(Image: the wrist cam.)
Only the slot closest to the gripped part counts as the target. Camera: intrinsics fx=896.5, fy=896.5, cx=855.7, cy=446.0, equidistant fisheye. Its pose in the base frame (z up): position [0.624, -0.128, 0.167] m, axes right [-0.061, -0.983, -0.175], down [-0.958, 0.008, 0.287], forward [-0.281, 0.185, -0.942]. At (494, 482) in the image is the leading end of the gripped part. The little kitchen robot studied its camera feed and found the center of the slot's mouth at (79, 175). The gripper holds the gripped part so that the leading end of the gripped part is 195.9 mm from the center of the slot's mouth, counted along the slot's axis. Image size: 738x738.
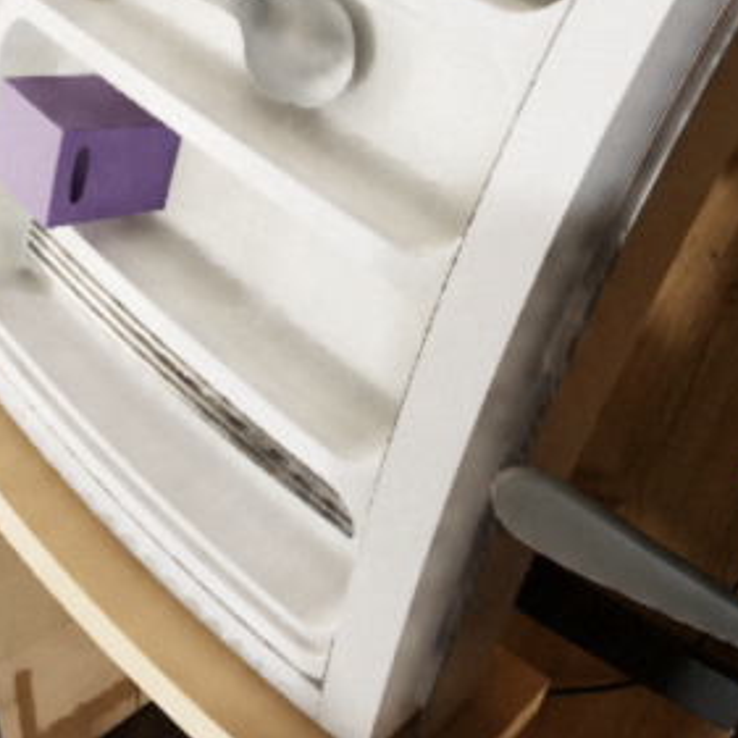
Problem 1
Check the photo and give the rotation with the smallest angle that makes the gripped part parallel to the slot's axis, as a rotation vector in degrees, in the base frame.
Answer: [-7, 4, 2]
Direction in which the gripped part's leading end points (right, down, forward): [-0.86, -0.50, -0.14]
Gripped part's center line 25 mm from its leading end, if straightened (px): (581, 541)
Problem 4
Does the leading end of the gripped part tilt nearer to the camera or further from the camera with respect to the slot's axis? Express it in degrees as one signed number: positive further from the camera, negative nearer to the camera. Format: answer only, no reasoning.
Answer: -8
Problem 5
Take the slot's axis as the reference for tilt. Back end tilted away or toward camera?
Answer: away
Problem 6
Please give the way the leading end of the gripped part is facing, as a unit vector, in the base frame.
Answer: [0.57, 0.81, 0.14]
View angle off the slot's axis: 39 degrees
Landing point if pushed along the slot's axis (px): (63, 149)
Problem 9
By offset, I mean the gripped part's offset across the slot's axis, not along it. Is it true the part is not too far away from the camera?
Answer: Yes
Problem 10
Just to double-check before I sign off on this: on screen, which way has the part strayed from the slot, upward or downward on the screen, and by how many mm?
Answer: Upward, 2.9 mm
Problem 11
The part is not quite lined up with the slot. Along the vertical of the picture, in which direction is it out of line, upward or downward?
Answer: Upward
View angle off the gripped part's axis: 79 degrees
